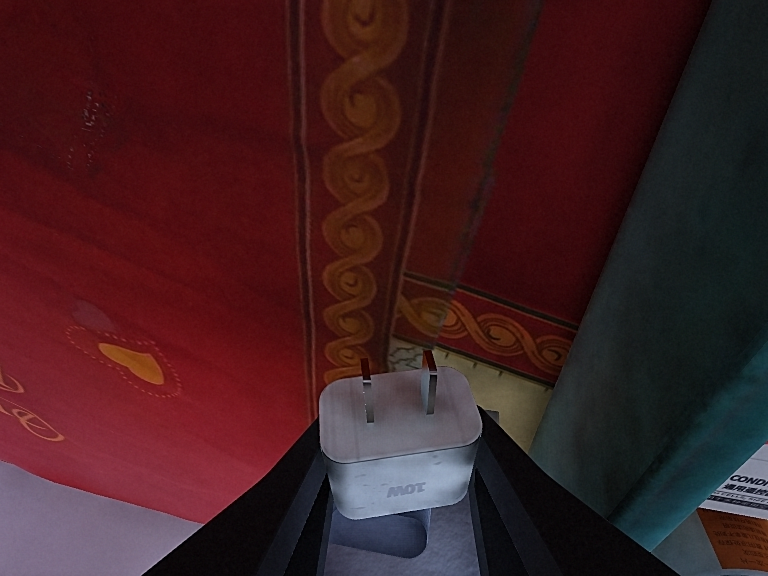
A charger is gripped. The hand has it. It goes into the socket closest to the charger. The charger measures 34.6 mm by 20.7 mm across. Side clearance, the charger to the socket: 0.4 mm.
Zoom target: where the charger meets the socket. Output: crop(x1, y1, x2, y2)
crop(230, 266, 540, 576)
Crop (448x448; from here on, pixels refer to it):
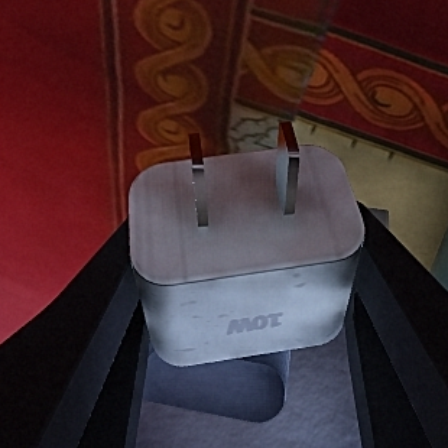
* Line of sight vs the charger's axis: 25°

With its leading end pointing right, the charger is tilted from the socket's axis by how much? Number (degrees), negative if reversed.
+1
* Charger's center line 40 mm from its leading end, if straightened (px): (245,163)

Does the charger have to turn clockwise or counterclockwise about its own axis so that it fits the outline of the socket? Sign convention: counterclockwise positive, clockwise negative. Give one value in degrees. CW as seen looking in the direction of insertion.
-18

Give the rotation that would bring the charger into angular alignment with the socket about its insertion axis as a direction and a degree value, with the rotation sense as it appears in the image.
clockwise 18 deg

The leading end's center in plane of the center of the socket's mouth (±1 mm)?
No
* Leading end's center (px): (243,299)
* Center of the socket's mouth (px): (204,353)
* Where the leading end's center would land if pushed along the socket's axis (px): (243,352)
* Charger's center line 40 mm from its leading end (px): (242,168)

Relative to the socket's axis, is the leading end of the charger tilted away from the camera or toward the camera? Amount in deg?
Away, 1°

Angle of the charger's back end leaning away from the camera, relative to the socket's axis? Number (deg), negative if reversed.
-1
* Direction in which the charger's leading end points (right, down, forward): [0.03, 0.75, 0.66]
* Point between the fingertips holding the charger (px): (246,232)

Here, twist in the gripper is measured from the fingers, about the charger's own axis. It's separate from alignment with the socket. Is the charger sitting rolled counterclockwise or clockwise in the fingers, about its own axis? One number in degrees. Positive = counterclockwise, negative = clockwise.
+9
